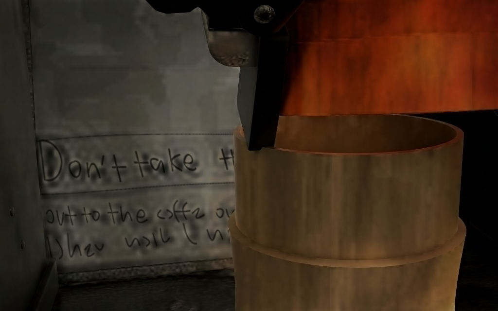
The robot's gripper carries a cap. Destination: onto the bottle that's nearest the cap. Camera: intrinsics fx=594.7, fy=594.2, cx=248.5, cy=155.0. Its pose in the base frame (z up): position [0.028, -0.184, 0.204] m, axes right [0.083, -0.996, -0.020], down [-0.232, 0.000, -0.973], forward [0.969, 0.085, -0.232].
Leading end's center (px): (391, 108)
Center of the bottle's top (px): (345, 129)
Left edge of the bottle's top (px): (234, 127)
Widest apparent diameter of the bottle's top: 231 px
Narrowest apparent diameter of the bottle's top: 43 px
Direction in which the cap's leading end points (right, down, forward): [0.04, 0.99, 0.10]
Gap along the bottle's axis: 7.5 mm
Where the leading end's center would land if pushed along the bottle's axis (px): (390, 134)
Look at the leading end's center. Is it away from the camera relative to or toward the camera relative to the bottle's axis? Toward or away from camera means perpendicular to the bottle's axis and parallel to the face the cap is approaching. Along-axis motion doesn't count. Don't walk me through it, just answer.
Toward
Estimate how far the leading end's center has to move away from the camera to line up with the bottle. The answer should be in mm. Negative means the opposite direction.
6.8
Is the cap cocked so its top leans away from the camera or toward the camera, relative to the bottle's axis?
Away
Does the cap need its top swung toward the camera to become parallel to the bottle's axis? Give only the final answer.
Yes
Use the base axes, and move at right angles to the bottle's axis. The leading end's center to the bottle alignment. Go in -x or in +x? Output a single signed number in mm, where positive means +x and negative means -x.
8.3
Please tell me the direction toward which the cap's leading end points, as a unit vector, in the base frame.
[-0.13, -0.03, -0.99]
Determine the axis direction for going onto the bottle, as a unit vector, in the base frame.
[0.00, 0.00, -1.00]
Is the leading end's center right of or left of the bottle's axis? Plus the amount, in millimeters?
Right, 13.3 mm
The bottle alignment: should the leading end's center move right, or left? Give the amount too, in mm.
Left, 13.3 mm
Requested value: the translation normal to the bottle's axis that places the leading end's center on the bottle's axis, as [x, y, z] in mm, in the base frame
[8.3, 12.4, 0.0]
